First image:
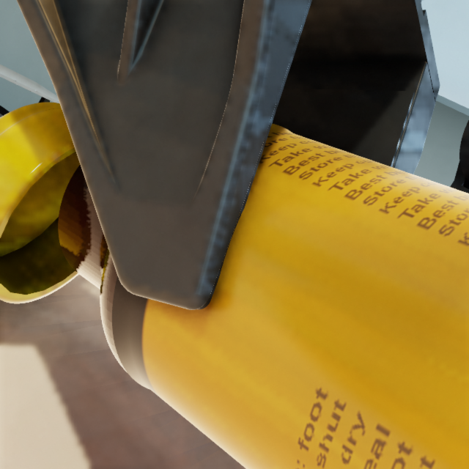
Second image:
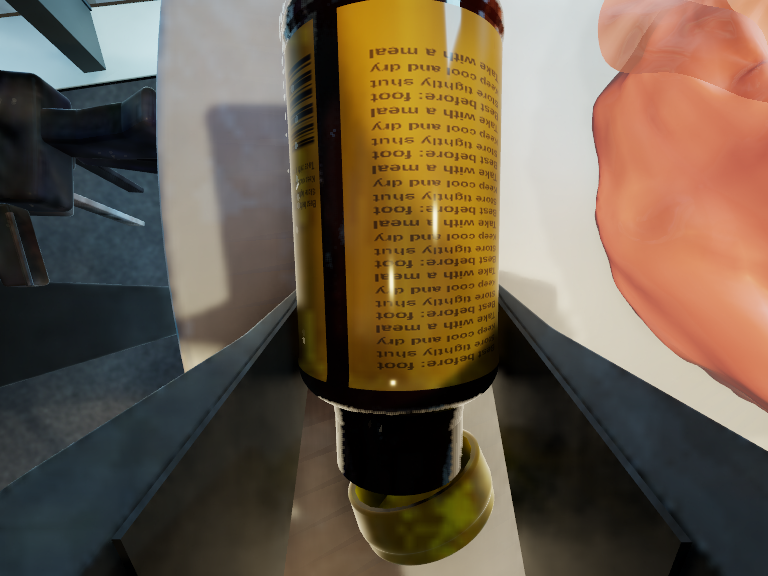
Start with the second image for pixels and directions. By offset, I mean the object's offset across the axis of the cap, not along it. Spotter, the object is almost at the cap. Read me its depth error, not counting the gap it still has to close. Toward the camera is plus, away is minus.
+9.1 mm
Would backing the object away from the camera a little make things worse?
No
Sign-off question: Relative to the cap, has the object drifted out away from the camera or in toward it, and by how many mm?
In toward the camera, 9.1 mm
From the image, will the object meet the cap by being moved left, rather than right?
No
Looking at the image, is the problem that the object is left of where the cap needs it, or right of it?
It's left of it.
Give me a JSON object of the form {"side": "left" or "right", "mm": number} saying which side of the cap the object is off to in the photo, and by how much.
{"side": "left", "mm": 2.3}
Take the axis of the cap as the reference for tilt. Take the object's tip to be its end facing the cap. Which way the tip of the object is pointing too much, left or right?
It points too much to the left.
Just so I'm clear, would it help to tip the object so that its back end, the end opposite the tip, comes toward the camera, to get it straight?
No
